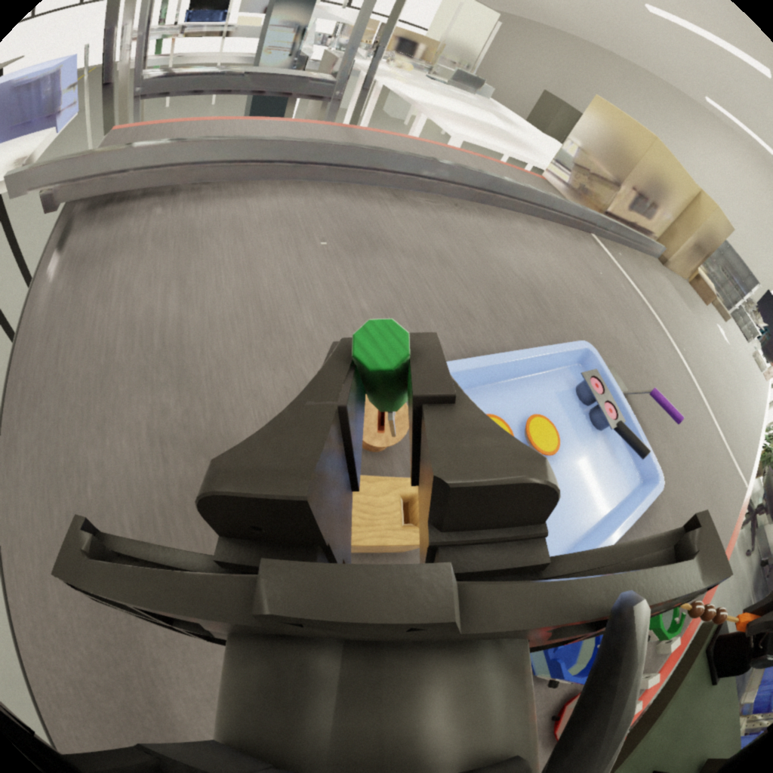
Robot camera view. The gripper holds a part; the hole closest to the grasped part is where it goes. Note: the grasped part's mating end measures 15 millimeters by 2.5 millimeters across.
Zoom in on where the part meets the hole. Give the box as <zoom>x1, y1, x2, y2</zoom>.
<zoom>340, 370, 440, 470</zoom>
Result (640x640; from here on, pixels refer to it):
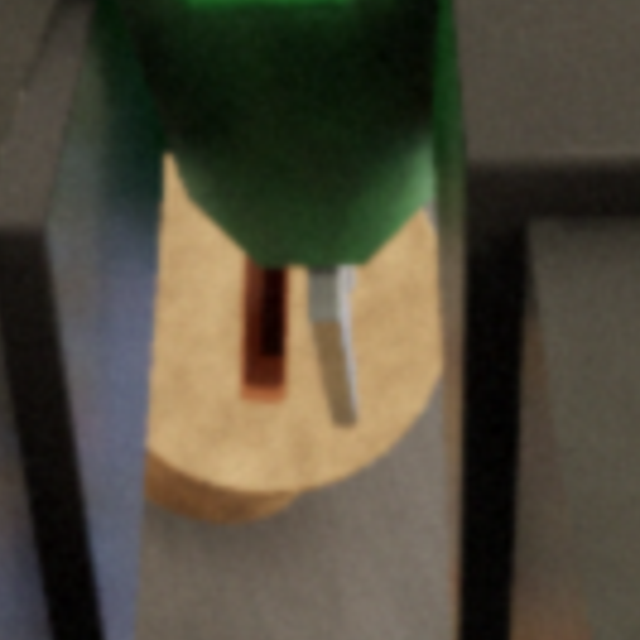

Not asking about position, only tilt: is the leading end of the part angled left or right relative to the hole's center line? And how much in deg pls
Right, 1°

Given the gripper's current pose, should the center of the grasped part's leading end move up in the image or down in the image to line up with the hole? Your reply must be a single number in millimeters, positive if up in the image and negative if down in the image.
1.7

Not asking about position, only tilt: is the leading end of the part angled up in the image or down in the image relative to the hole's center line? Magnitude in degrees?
Down, 15°

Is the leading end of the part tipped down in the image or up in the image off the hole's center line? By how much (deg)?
Down, 15°
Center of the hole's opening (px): [265, 310]
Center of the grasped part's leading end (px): [343, 349]
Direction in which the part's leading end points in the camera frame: [0.05, 0.28, 0.96]
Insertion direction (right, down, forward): [0.03, 0.02, 1.00]
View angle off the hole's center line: 5°
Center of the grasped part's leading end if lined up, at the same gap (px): [251, 331]
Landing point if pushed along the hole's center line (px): [346, 326]
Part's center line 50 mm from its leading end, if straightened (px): [336, 407]
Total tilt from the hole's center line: 15°
